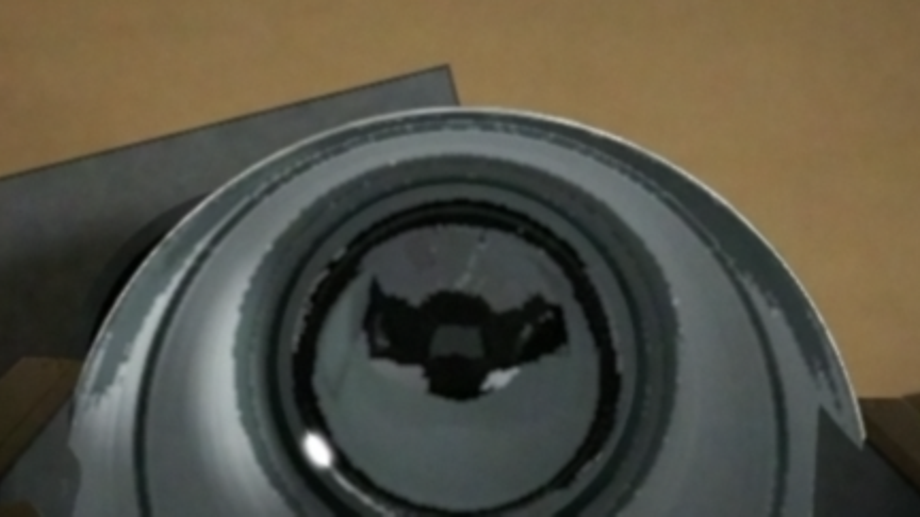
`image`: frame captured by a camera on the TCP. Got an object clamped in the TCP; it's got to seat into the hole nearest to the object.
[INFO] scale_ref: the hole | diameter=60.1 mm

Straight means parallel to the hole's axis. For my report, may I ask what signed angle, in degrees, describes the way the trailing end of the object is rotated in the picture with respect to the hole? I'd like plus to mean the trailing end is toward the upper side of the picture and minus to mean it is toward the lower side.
-12°
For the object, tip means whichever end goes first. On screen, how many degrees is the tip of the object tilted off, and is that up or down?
12°, up
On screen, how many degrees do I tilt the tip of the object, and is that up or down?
12°, down
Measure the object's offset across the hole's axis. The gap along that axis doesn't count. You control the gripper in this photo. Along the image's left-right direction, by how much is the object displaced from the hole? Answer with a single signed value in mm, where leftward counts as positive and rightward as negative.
-31.2 mm
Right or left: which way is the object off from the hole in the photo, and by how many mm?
Right, 31.2 mm
